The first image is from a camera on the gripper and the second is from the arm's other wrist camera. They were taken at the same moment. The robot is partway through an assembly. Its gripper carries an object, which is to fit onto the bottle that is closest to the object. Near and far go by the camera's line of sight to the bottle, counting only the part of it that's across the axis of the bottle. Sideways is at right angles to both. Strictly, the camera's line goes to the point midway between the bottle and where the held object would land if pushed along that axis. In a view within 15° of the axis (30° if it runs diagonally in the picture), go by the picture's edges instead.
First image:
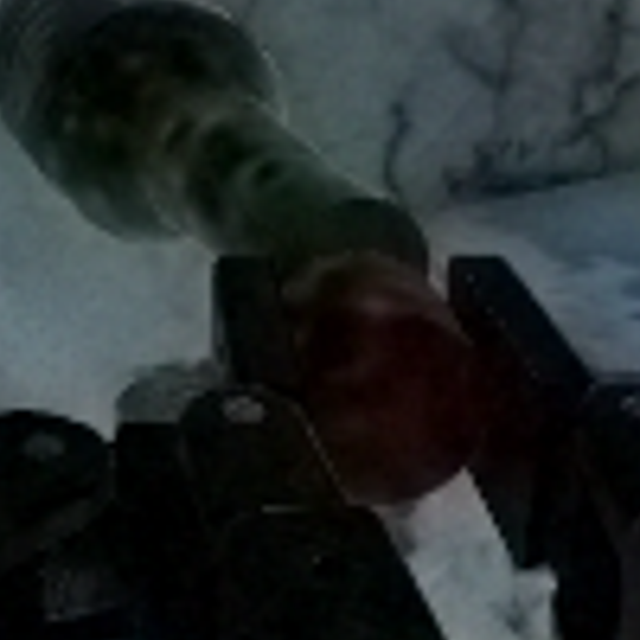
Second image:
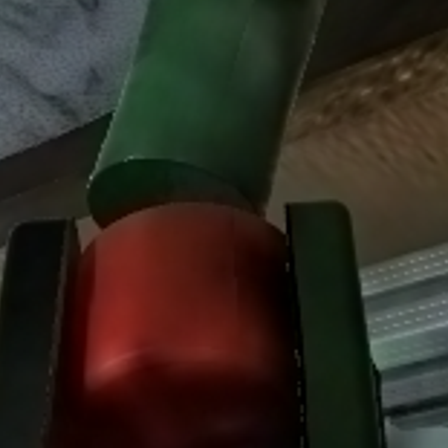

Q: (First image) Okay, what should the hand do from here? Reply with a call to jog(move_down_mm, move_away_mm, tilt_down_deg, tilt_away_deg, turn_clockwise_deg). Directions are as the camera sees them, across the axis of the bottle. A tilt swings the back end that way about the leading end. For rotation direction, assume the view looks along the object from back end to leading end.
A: jog(-7.0, 0.7, -12, 8, 0)
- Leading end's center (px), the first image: (353, 343)
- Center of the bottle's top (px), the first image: (357, 274)
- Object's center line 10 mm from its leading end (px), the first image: (368, 381)
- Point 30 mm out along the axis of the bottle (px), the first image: (468, 361)
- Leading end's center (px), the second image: (190, 278)
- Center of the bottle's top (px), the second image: (173, 216)
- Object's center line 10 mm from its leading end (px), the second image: (191, 357)
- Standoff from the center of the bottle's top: 11.1 mm
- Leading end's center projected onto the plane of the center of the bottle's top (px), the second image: (213, 196)
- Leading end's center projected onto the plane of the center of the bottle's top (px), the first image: (319, 312)
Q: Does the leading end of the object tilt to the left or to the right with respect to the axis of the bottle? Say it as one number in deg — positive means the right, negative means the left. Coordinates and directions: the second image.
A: -12
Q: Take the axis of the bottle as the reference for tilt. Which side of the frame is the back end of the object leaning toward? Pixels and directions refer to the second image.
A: Right
